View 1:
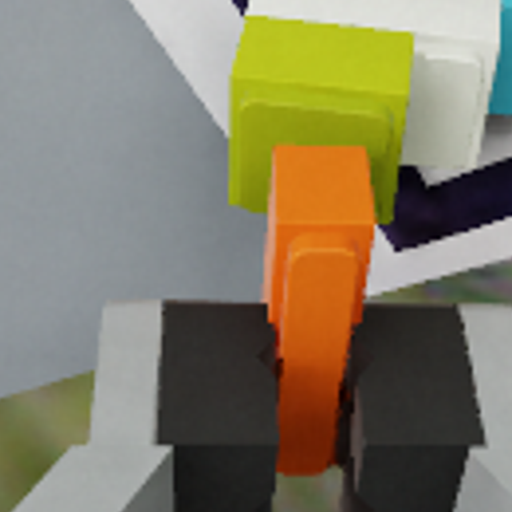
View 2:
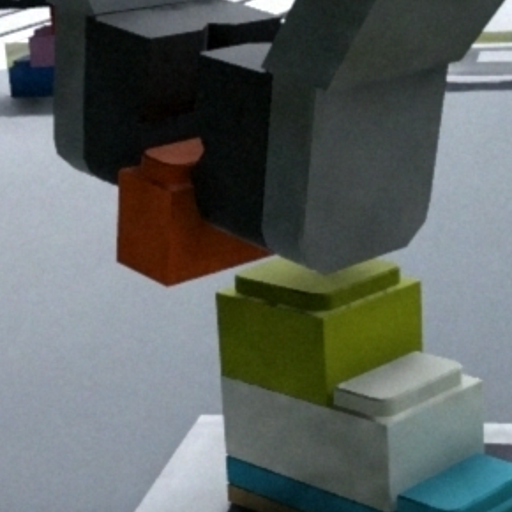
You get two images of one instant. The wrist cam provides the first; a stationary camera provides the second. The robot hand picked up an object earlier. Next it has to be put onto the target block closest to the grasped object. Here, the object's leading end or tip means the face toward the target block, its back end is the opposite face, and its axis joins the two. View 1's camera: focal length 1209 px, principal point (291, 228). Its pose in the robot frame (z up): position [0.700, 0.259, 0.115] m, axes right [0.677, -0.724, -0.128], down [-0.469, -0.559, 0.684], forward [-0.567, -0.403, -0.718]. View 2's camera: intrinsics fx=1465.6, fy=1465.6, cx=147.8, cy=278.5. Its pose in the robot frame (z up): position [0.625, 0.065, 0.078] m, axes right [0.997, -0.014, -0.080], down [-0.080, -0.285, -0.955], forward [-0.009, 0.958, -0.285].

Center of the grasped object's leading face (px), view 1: (305, 278)
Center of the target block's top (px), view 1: (311, 167)
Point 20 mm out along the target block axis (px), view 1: (282, 331)
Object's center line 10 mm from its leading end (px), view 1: (310, 361)
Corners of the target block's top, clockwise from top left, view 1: (236, 97), (396, 115), (380, 231), (234, 213)
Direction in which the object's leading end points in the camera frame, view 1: [-0.04, -0.68, 0.73]
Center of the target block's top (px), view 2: (316, 269)
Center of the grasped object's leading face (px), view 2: (259, 240)
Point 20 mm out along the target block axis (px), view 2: (307, 84)
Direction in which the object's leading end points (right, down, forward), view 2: [-0.04, 0.92, 0.39]
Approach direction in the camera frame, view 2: [0.08, 0.96, 0.28]
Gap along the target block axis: 5.4 mm
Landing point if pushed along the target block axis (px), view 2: (262, 290)
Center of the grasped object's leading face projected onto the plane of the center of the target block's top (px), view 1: (312, 238)
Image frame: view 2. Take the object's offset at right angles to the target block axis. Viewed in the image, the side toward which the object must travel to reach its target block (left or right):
Right
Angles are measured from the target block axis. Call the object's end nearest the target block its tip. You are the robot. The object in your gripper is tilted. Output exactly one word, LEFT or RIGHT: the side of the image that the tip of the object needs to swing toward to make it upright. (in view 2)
RIGHT
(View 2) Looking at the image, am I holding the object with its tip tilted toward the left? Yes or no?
Yes
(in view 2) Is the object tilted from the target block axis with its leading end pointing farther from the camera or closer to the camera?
Farther
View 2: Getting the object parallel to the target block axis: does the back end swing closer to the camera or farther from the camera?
Farther
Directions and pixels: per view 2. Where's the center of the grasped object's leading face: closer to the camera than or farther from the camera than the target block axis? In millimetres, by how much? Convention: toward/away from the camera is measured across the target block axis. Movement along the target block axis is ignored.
Closer, 6.8 mm
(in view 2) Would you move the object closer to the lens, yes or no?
No
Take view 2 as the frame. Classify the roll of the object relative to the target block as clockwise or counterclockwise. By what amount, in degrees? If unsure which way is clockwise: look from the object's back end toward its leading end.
Clockwise, 1°
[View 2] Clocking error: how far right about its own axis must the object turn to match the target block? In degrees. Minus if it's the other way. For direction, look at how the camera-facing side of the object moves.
1
